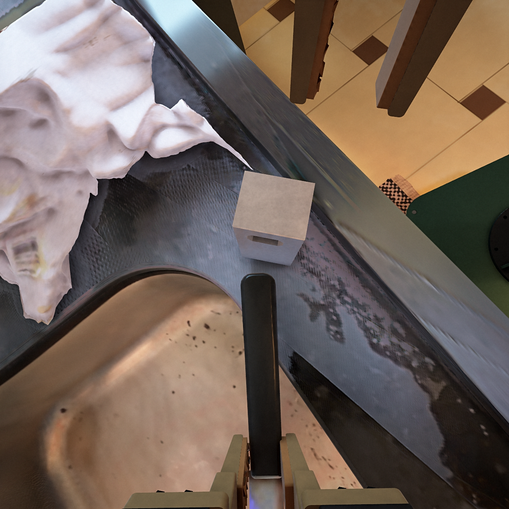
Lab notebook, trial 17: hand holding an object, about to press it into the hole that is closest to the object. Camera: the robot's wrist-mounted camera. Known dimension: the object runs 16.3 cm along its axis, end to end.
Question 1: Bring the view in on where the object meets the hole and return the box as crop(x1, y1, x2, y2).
crop(140, 210, 330, 400)
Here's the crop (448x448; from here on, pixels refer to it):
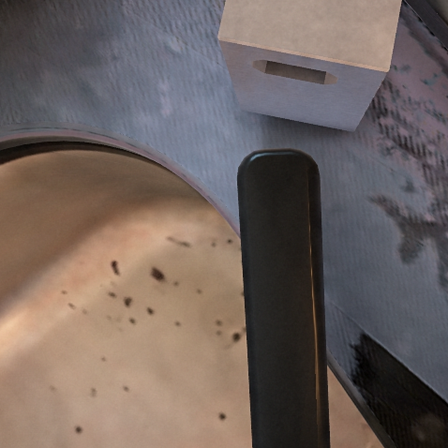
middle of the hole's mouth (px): (294, 72)
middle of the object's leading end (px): (276, 150)
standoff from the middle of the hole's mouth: 17.7 mm
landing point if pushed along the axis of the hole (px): (292, 72)

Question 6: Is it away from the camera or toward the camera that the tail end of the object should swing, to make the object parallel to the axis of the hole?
away

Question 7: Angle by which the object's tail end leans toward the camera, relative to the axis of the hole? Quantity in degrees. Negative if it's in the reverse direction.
4
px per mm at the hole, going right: 4.5
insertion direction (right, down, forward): [0.20, -0.96, 0.19]
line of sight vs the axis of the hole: 76°

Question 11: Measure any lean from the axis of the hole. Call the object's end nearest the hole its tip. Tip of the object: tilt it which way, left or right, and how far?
14° to the right

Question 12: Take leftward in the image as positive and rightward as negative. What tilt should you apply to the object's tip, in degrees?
-14°
